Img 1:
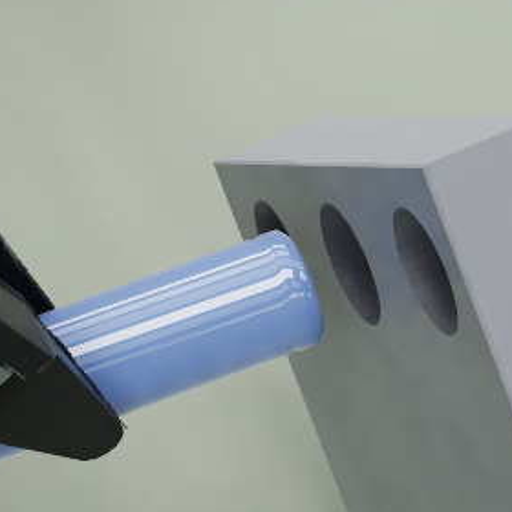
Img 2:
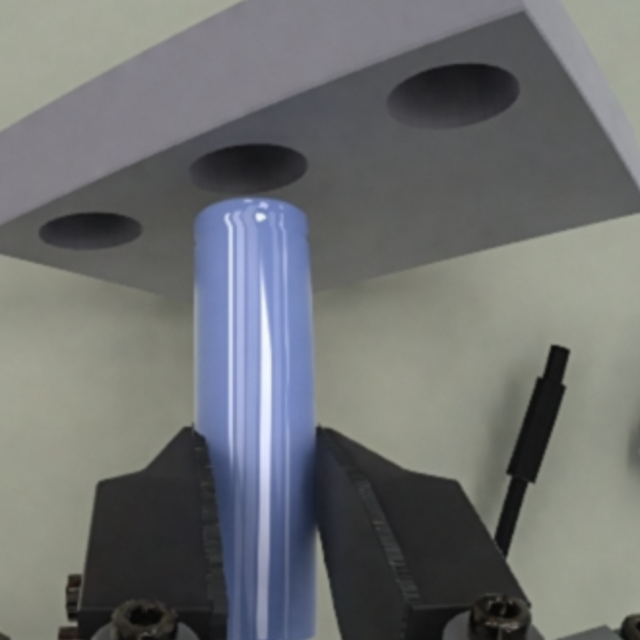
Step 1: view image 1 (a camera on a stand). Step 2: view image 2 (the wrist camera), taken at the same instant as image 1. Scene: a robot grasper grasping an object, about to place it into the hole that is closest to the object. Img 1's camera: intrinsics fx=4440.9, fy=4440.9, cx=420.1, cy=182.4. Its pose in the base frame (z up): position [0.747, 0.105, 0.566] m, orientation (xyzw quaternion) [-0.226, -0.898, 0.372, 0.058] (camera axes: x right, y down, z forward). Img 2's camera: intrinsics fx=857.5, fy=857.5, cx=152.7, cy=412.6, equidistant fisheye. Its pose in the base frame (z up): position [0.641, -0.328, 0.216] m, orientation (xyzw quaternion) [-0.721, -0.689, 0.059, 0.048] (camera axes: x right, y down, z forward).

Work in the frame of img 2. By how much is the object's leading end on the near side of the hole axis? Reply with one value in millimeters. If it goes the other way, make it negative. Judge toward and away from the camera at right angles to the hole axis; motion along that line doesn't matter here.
-0.3

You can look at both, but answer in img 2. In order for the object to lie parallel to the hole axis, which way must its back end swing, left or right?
Right

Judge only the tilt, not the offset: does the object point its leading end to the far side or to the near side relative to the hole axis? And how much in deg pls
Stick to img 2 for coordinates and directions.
Far side, 0.7 degrees
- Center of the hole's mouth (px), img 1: (350, 264)
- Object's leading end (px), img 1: (301, 285)
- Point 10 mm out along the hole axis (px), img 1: (289, 290)
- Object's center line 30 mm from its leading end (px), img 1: (111, 354)
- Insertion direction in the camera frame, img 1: [0.88, -0.37, 0.28]
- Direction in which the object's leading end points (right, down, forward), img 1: [0.91, -0.33, 0.24]
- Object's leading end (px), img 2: (250, 216)
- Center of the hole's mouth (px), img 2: (247, 170)
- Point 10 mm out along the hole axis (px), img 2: (253, 228)
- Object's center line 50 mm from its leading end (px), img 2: (256, 539)
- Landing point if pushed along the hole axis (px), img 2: (246, 171)
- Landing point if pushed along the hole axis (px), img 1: (349, 265)

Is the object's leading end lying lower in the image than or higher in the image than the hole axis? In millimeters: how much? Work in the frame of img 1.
0.0 mm
